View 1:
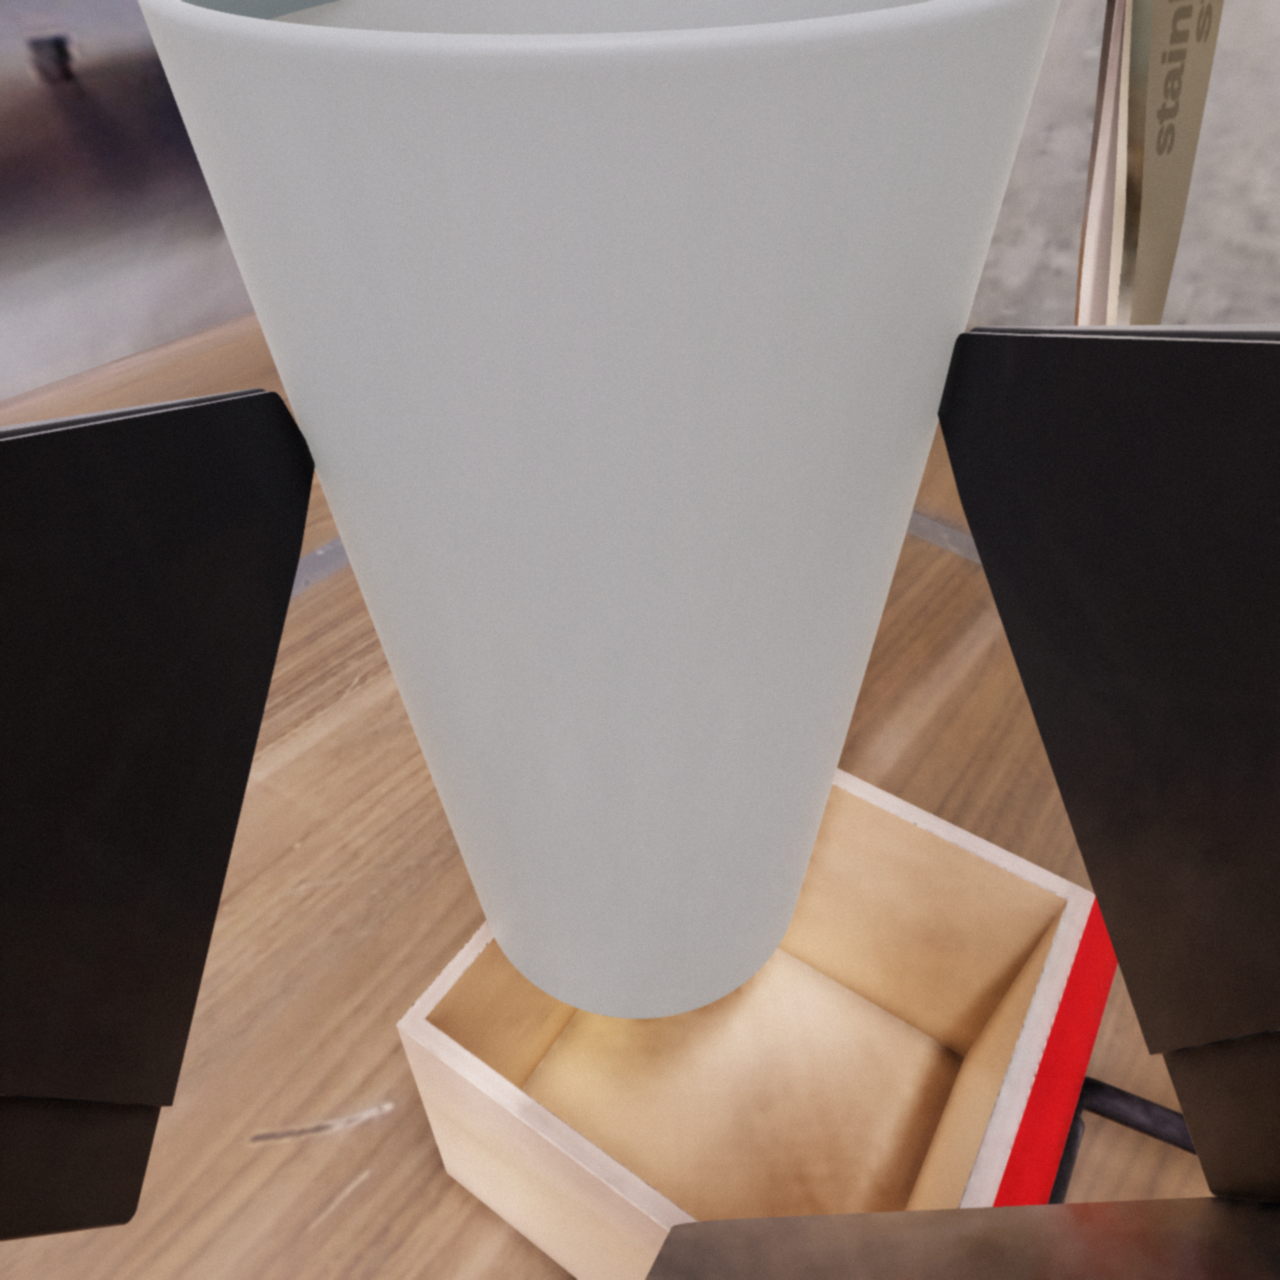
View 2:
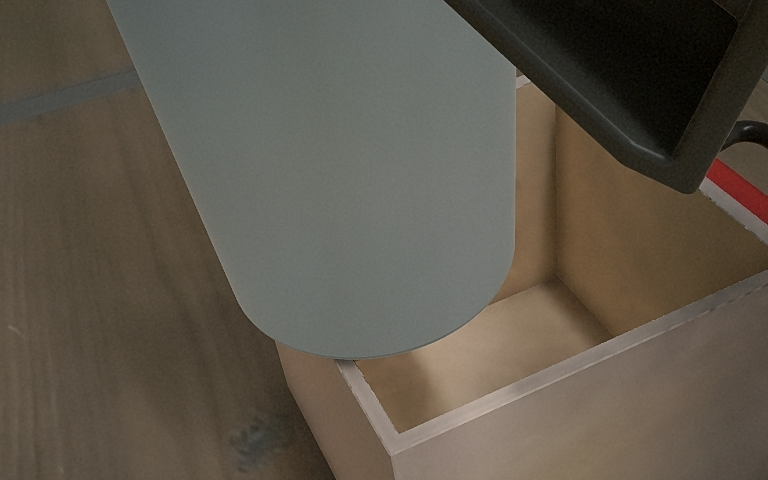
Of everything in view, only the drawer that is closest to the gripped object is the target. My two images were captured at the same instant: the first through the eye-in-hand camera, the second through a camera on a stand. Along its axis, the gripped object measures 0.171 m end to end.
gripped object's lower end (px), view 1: (639, 866)
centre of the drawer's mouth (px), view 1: (765, 955)
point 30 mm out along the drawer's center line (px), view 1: (785, 880)
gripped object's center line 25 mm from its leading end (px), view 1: (637, 801)
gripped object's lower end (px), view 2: (372, 252)
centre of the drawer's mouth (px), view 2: (491, 220)
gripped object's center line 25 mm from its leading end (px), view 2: (356, 177)
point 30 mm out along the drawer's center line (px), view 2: (485, 126)
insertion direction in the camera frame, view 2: [0.12, 0.76, 0.64]
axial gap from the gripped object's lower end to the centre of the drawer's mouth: 3.9 mm
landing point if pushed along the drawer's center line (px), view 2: (374, 263)
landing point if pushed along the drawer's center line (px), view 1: (639, 875)

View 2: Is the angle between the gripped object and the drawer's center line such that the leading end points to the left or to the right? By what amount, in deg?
right, 1°

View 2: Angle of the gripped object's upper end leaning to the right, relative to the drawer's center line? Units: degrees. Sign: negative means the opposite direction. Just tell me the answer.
-1

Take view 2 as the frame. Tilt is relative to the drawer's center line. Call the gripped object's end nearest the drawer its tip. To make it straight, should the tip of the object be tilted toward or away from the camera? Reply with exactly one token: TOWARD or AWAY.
TOWARD

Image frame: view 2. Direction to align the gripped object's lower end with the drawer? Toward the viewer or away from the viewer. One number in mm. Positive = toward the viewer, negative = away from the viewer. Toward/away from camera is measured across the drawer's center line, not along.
-11.8

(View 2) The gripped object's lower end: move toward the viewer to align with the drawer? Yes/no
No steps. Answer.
no

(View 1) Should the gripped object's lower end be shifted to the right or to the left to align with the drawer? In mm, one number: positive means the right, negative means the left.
30.7

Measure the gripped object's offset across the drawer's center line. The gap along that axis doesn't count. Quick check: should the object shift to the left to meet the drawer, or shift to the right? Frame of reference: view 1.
It should shift to the right.

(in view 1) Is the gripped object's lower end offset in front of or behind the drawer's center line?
behind

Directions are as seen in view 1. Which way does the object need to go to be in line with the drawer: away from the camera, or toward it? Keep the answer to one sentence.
It needs to go toward the camera.
